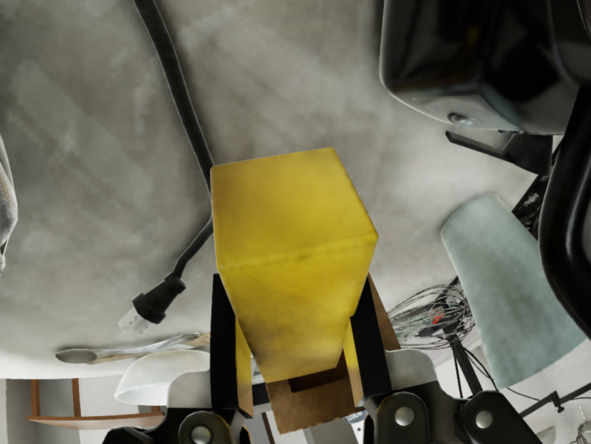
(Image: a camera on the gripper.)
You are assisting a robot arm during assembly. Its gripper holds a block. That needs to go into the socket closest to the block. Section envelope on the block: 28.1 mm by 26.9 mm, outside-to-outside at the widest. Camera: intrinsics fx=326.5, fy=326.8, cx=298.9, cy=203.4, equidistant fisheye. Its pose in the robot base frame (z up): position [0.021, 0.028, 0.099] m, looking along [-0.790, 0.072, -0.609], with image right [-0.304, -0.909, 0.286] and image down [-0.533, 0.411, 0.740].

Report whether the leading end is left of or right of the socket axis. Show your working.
Leading end at x=293, y=345, socket at x=318, y=349
Gap along the axis ≈ 8.0 mm
Pushed straight in, it lands at x=294, y=349
Its miss has a component of 24.1 px left
Scale that way ≈ 2.41 px/mm
Offset = 24.1 / 2.41 = 10.0 mm
Final answer: left
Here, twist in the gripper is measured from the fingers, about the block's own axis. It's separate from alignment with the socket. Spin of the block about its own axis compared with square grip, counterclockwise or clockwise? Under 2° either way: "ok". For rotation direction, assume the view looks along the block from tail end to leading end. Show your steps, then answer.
Across its leading end, its midline runs from x=258, y=352 to x=327, y=337
Square in the fingers, that would run from x=258, y=347 to x=328, y=341
So it's rolled about 8° counterclockwise
Final answer: counterclockwise
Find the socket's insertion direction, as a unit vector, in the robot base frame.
[-0.95, 0.30, 0.00]
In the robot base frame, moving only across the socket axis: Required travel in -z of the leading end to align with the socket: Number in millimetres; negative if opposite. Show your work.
Move right ≈ 10.0 mm, along [-0.29, -0.91, 0.29]
Move down in the image ≈ 0.0 mm, along [0.09, 0.27, 0.96]
z: 10.0 × 0.29 + 0.0 × 0.96 = 2.9 mm
Final answer: -2.9
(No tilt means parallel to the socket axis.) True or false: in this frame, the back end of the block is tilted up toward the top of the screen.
True
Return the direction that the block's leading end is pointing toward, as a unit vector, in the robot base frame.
[-0.94, 0.33, 0.07]
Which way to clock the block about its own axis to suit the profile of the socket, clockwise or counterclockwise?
counterclockwise
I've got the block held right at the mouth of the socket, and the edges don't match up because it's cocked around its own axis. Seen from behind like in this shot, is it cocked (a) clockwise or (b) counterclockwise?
a
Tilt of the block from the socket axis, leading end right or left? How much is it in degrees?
left, 1°
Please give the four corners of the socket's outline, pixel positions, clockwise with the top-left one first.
x=273, y=327, x=341, y=308, x=365, y=371, x=291, y=393
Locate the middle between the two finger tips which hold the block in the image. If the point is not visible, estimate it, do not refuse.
x=290, y=283
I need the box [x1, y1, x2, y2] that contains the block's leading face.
[252, 308, 337, 384]
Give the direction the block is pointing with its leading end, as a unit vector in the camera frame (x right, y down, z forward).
[0.00, 0.69, 0.72]
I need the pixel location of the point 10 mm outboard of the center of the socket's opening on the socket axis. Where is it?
x=319, y=343
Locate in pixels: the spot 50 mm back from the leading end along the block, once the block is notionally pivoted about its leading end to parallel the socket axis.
x=287, y=297
